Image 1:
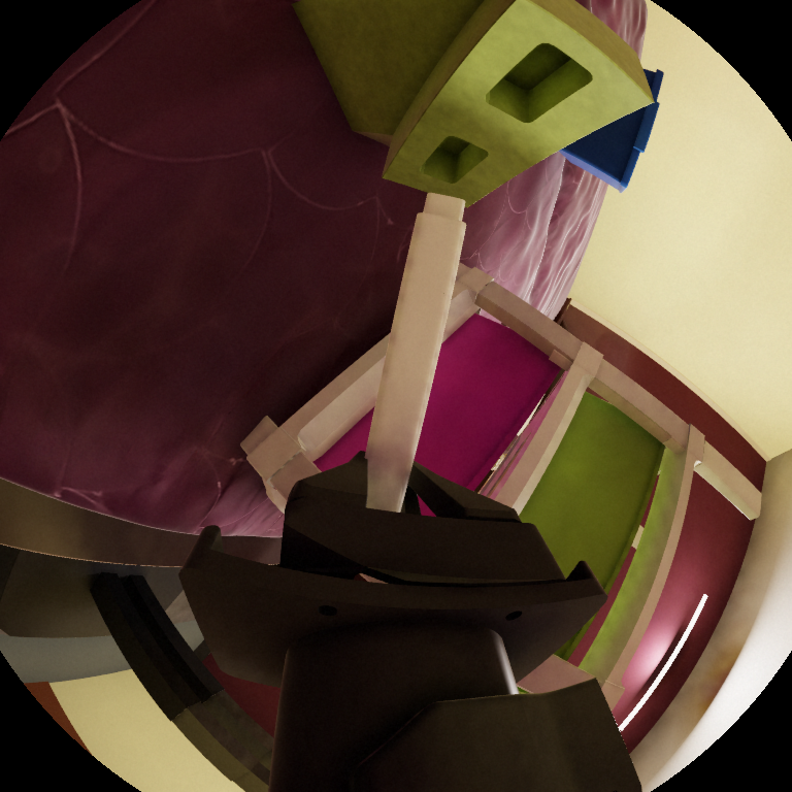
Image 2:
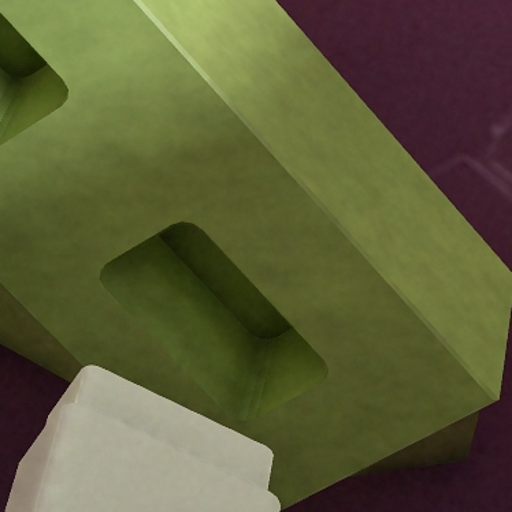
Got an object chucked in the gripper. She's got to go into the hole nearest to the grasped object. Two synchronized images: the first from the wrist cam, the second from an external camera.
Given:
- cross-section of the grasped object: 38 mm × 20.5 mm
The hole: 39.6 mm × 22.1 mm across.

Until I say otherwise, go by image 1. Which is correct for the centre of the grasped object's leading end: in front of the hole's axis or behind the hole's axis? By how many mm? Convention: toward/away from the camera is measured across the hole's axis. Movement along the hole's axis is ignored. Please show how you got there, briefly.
Image 1: leading end at (444, 211), hole at (451, 162)
Image 2: leading end at (160, 437), hole at (214, 324)
Let g be the gap along the axis, d the offset away from image 1's camera, and s the offset to the right in image 1
s ≈ 0.4 mm
In image 1 it looks 23.9 mm out along the axis: 0.8 g + 0.6 d = 23.9
In image 2 it looks -2.9 mm across the axis (right is positive): 0.96 d + 0.26 s = -2.9
Solving: g = 32.2 mm, d = -3.1 mm
Answer: 3.1 mm in front

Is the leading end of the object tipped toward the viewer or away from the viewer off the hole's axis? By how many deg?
4° toward

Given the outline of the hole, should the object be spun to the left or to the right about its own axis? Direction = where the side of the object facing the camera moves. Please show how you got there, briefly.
Across its leading end, its midline runs from (426, 207) to (461, 214)
Matched to the hole, that would run from (428, 205) to (459, 216)
So it's rolled about 21° to the left
Answer: right

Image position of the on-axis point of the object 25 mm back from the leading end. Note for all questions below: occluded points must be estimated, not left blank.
(433, 259)

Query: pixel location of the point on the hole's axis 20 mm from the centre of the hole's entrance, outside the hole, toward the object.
(446, 192)

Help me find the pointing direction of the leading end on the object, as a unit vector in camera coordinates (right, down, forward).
[0.21, -0.96, -0.17]

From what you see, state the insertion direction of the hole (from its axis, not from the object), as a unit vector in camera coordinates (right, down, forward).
[0.18, -0.98, -0.10]

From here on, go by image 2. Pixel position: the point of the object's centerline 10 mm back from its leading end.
(149, 483)

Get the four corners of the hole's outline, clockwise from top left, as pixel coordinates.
(90, 272), (188, 214), (337, 374), (239, 427)

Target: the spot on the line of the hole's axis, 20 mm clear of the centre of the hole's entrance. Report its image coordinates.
(191, 399)

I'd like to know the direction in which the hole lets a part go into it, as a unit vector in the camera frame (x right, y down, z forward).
[0.14, -0.54, 0.83]

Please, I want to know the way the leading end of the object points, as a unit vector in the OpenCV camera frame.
[0.09, -0.59, 0.80]

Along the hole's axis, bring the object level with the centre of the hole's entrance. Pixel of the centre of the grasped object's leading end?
(199, 313)

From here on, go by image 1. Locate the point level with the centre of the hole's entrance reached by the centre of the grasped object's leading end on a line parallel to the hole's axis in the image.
(453, 158)
